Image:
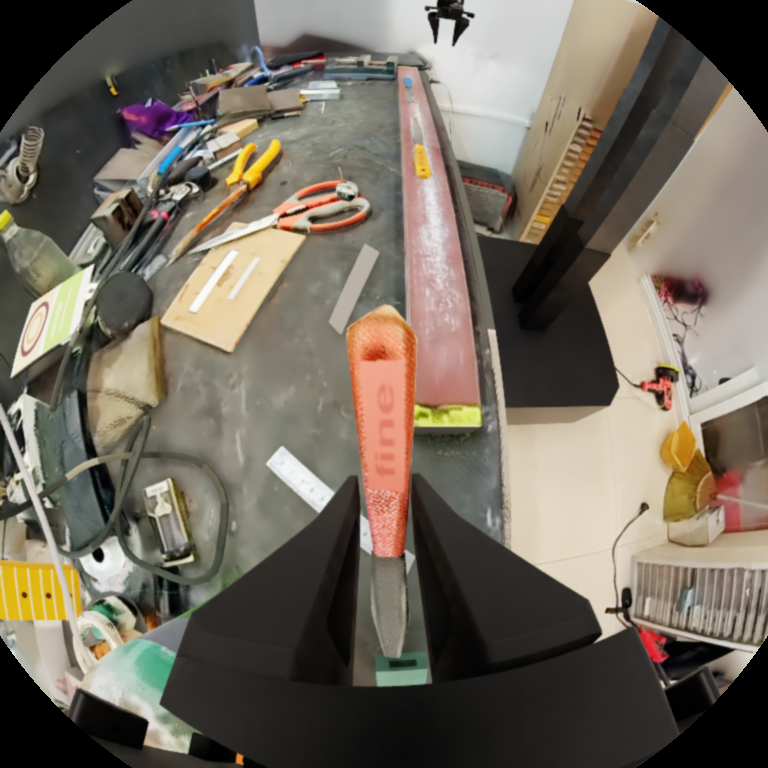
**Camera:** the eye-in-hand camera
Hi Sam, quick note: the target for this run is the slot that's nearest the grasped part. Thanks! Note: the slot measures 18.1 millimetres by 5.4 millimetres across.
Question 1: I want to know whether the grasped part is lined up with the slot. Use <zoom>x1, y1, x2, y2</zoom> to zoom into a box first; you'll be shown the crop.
<zoom>340, 590, 440, 690</zoom>
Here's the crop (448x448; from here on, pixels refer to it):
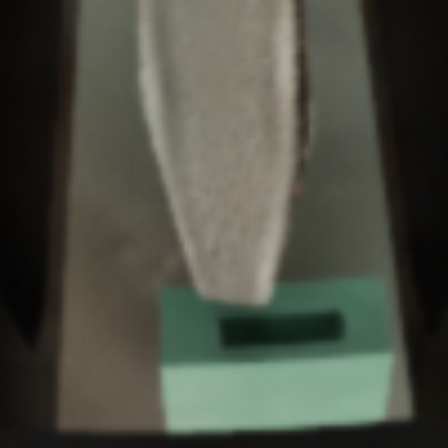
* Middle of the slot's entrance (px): (280, 330)
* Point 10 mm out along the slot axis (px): (281, 298)
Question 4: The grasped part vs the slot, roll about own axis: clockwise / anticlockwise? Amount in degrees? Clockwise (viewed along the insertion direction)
Clockwise, 13 degrees
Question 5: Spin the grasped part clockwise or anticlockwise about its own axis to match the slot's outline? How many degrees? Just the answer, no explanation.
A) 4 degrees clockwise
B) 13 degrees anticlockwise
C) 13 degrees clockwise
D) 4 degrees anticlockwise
B
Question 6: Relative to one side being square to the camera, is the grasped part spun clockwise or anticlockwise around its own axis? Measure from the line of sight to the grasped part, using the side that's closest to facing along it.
Clockwise
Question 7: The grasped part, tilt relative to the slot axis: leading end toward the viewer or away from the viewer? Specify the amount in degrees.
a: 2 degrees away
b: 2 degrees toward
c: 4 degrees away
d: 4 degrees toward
c
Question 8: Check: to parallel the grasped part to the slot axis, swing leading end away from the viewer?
No
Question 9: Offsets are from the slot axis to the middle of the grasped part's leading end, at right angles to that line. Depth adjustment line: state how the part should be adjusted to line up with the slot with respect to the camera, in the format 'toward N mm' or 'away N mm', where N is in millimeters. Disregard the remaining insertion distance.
away 3.5 mm
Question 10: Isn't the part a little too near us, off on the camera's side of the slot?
Yes
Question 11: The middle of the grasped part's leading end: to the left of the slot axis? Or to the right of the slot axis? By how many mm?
Left, 6.3 mm
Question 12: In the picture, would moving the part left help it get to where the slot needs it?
No
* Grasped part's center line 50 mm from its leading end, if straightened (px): (228, 88)
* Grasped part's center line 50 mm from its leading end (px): (228, 110)
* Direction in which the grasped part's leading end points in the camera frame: [0.03, 0.97, 0.25]
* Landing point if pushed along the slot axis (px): (234, 350)
